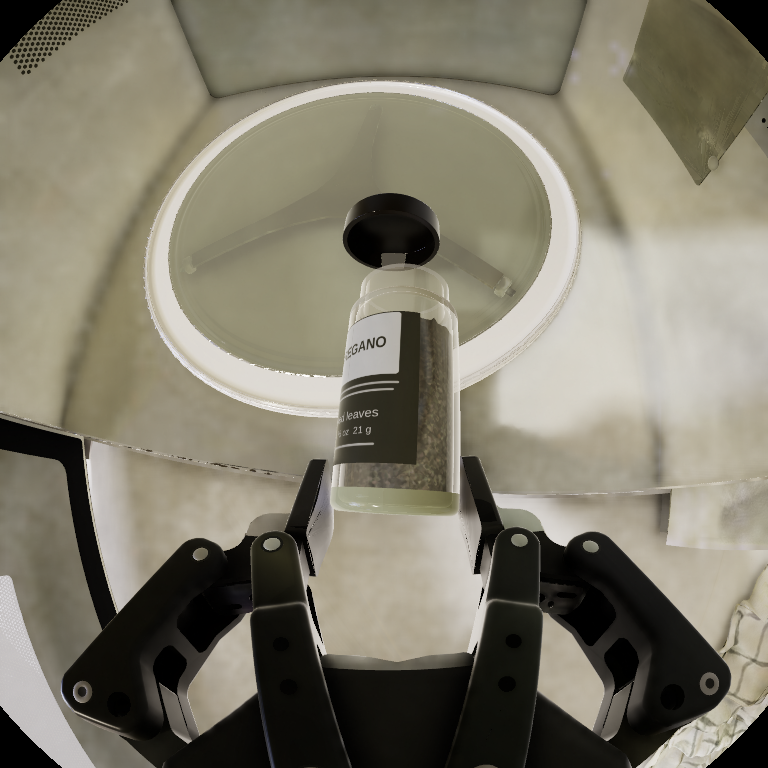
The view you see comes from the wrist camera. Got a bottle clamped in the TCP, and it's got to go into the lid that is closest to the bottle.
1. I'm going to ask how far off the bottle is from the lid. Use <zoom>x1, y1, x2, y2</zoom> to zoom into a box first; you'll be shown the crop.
<zoom>220, 110, 660, 550</zoom>
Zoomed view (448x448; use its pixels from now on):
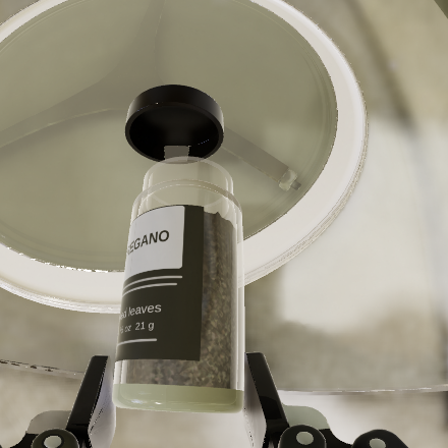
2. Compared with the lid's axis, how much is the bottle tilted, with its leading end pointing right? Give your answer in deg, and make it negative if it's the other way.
-0.2
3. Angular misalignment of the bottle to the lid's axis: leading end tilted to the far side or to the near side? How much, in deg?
4.6° to the far side
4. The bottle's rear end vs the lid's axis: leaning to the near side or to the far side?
near side
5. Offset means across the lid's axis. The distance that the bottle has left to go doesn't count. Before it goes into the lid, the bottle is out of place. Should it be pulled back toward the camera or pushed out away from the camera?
Pulled back
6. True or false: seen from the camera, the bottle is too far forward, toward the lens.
False
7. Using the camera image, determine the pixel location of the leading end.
[188, 185]
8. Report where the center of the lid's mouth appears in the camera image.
[174, 136]
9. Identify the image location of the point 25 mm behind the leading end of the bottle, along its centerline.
[186, 237]
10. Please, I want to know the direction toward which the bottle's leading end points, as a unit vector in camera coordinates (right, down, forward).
[0.06, -0.93, 0.36]
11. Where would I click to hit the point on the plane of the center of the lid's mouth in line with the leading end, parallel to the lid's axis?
[190, 140]
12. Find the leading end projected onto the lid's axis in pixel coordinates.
[170, 181]
